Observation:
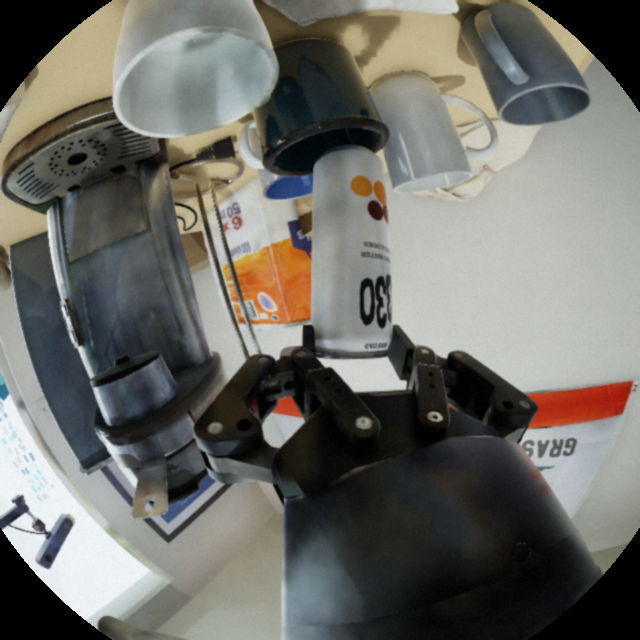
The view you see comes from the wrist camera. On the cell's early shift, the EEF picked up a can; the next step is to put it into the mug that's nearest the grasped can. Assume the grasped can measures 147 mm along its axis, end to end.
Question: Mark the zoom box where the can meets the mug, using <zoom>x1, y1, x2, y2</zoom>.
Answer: <zoom>140, 110, 490, 460</zoom>
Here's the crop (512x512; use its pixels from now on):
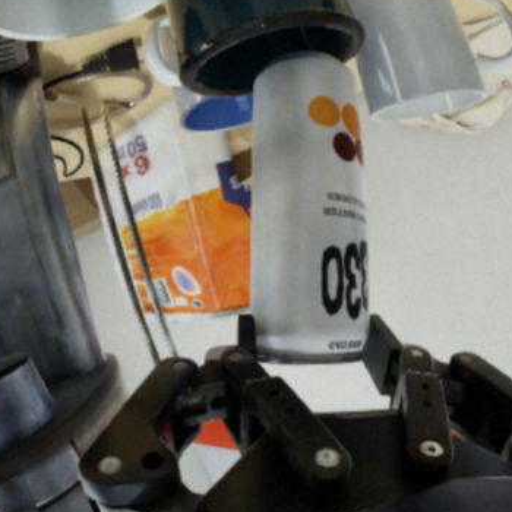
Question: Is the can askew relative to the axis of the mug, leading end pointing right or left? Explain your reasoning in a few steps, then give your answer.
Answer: Leading end at (304,76)
50 mm back along its center line: (309,156)
If it were straight, that would be at (329,162)
The difference has a component of 18.2 px left
At about 1.96 px/mm, that's 18.2 / 1.96 = 9.3 mm
Its rear end leans asin(9.3 / 50) = 11° that way, so its leading end points right
Answer: right
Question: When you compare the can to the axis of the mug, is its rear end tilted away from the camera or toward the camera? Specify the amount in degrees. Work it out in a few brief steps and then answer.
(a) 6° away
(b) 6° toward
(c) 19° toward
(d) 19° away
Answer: If it were straight, the can would be seen about 72° from end-on
It's seen about 53° from end-on
Its rear end leans 72 - 53 = 19° toward the camera, so its leading end points away from the camera
Answer: c
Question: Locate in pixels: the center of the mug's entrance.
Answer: (273,63)
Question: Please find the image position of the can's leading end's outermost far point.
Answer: (307,99)
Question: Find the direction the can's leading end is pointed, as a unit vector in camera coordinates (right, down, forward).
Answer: [-0.01, -1.00, 0.06]
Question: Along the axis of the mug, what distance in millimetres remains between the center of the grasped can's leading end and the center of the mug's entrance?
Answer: 12.3 mm
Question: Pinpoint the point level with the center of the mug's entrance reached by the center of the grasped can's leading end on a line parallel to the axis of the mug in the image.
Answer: (298,56)
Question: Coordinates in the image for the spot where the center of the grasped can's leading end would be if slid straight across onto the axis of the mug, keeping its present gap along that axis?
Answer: (279,82)
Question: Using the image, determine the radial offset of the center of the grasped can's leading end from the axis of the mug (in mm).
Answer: 13.7 mm
